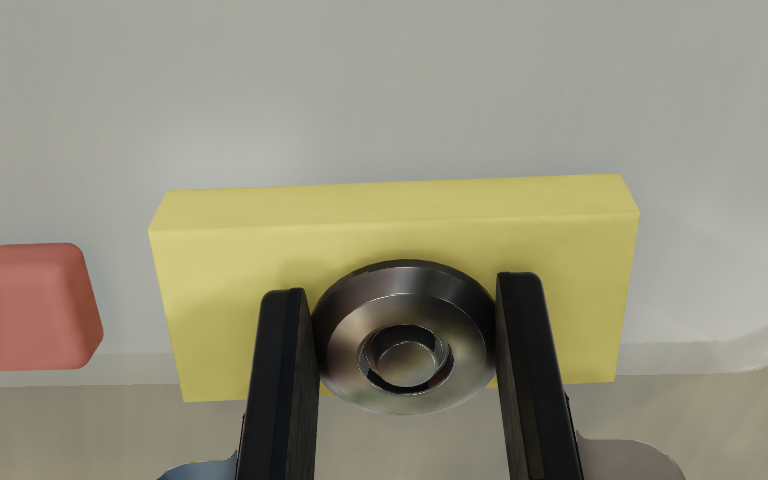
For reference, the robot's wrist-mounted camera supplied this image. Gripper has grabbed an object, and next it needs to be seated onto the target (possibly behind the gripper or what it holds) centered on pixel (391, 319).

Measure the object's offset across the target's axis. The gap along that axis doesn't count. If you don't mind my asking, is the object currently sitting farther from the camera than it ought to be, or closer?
farther

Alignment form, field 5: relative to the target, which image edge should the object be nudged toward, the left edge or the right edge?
Left edge

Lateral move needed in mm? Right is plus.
-2.4 mm
